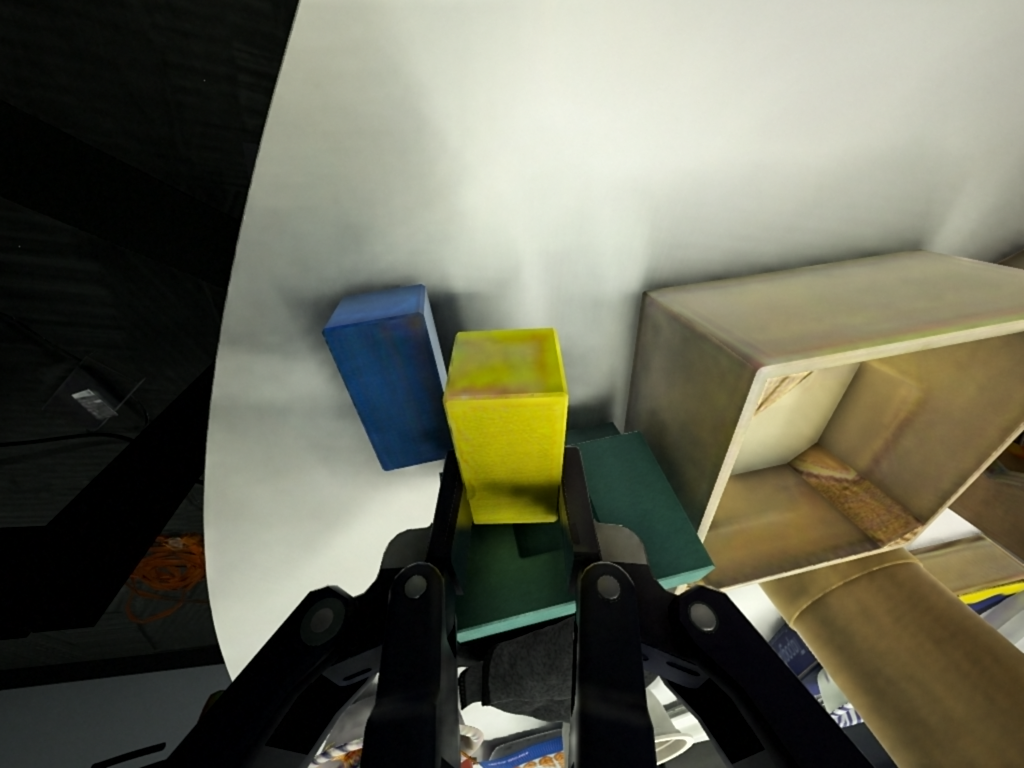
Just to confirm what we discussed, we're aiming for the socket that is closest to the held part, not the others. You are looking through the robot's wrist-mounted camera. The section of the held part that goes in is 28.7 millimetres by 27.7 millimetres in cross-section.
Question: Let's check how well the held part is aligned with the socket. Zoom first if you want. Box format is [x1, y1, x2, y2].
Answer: [420, 270, 730, 580]
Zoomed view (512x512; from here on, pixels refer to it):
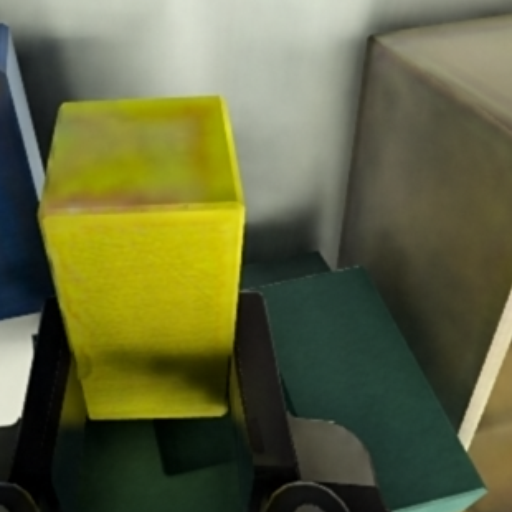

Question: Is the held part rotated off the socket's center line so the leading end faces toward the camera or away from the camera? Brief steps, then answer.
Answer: Leading end at x=156, y=359
50 mm back along its center line: x=142, y=192
If it were straight, that would be at x=141, y=214
The difference has a component of 23.1 px away from the camera
At about 4.72 px/mm, that's 23.1 / 4.72 = 4.9 mm
Its rear end leans asin(4.9 / 50) = 6° that way, so its leading end points toward the camera
=> Toward

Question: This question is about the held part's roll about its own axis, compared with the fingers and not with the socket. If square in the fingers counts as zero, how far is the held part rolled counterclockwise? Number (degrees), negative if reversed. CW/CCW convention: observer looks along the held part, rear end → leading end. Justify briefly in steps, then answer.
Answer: Across its leading end, its midline runs from x=91, y=361 to x=220, y=357
Square in the fingers, that would run from x=91, y=360 to x=221, y=358
So it's rolled about 1° counterclockwise
=> 1

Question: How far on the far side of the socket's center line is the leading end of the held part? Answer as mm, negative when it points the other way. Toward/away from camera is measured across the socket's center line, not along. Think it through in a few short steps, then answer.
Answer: Leading end at x=156, y=359, socket at x=216, y=392
Gap along the axis ≈ 5.9 mm
Pushed straight in, it lands at x=157, y=371
Its miss has a component of 21.0 px away from the camera
Scale that way ≈ 4.28 px/mm
Offset = 21.0 / 4.28 = 4.9 mm
=> 4.9

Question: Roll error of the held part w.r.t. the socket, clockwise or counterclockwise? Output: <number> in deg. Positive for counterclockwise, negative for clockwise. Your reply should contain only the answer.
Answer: -11

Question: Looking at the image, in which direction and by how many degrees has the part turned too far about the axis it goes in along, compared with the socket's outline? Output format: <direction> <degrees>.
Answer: clockwise 11
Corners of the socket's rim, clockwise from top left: x=137, y=346, x=261, y=320, x=307, y=443, x=164, y=478
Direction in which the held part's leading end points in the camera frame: [0.05, 0.74, 0.67]
